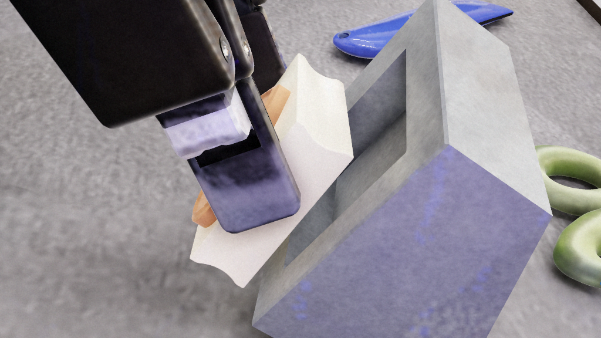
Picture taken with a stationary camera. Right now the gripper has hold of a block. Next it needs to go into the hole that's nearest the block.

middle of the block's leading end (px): (296, 179)
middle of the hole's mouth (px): (346, 155)
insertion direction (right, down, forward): [0.82, 0.51, 0.27]
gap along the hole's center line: 5.4 mm
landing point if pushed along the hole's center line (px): (311, 189)
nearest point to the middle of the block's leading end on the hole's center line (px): (331, 145)

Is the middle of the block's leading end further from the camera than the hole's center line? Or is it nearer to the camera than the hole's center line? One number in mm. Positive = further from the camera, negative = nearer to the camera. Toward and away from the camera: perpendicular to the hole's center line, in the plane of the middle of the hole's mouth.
11.1

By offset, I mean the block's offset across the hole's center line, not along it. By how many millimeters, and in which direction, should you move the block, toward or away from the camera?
11.1 mm toward the camera

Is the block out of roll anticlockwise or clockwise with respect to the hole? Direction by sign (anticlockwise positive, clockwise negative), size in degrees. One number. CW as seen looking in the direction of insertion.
11

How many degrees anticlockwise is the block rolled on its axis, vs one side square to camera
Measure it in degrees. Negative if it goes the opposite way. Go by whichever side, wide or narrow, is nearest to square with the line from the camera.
-25

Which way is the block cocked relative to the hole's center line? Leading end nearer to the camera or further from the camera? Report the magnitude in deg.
0°

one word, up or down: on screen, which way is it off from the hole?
down

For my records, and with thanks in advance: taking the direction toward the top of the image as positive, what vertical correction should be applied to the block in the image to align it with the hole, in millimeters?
+13.8 mm
